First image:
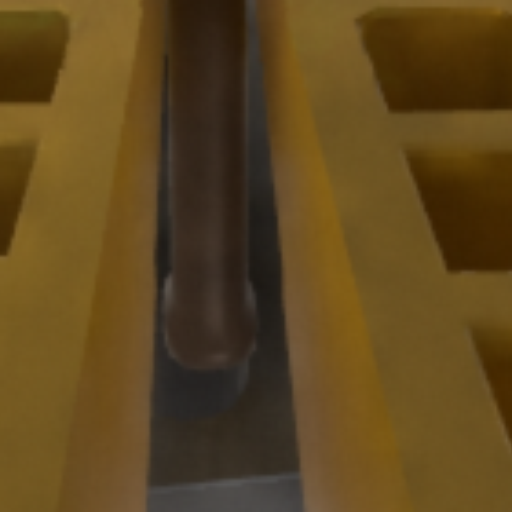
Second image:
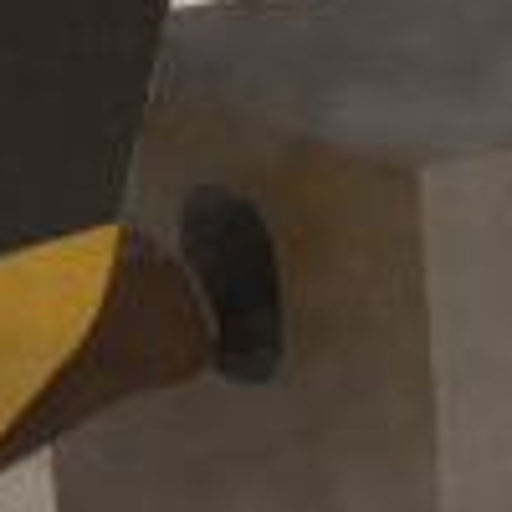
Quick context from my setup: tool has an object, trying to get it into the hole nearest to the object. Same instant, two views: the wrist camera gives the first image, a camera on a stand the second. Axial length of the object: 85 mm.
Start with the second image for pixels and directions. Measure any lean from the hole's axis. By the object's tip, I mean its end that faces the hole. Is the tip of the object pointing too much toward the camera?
Yes

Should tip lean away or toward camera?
away

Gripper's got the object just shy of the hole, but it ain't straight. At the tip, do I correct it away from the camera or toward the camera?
Away

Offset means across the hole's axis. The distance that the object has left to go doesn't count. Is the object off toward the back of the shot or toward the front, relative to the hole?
Toward the back

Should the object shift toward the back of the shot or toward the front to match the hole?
Toward the front

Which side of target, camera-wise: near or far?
Far.

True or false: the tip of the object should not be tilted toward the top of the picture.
True

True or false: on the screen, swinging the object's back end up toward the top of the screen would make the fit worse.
False

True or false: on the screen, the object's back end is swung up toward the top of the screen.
False
